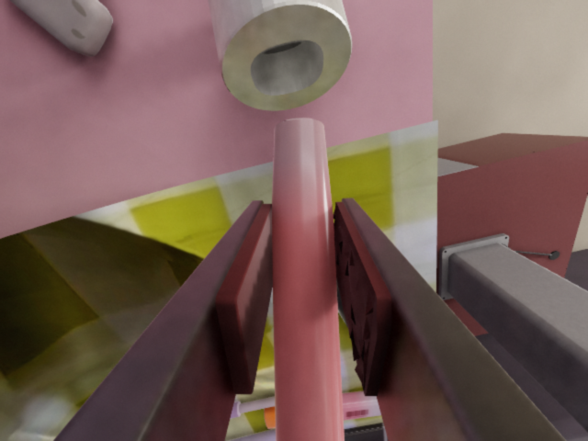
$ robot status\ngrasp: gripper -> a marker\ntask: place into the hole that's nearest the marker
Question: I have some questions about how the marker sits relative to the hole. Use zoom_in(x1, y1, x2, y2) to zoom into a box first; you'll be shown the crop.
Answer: zoom_in(100, 0, 460, 360)
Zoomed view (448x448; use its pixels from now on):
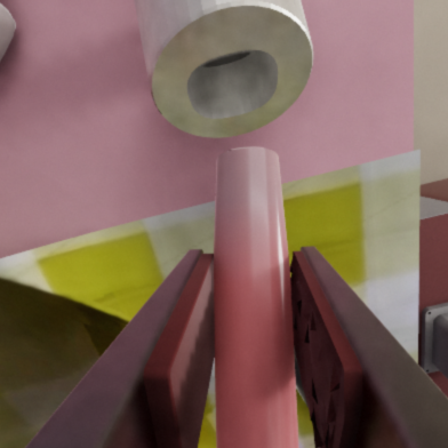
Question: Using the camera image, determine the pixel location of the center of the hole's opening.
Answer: (233,88)
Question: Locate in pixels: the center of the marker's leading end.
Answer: (247,157)
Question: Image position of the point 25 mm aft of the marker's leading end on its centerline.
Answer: (250,251)
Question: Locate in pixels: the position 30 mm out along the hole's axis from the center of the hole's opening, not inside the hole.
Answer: (258,202)
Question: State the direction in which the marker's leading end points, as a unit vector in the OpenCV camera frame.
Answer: [-0.03, -0.99, 0.11]
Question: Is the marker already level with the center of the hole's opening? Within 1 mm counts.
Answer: No
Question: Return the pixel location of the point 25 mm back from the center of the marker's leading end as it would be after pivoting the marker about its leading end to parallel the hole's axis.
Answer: (267,248)
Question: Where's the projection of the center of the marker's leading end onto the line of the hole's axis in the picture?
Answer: (245,144)
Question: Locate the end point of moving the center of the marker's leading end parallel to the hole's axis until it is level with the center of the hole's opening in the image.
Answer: (235,105)
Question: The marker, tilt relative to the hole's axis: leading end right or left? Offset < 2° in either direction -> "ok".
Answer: Right
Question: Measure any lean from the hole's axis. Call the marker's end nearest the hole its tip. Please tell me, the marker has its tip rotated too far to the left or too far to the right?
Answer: Too far to the right.
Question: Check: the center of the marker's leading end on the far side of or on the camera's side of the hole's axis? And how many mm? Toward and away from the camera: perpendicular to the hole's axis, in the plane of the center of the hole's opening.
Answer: 5.9 mm to the far side
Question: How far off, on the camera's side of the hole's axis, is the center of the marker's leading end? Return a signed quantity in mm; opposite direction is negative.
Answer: -5.9
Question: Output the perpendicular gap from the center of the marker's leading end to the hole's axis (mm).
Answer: 5.9
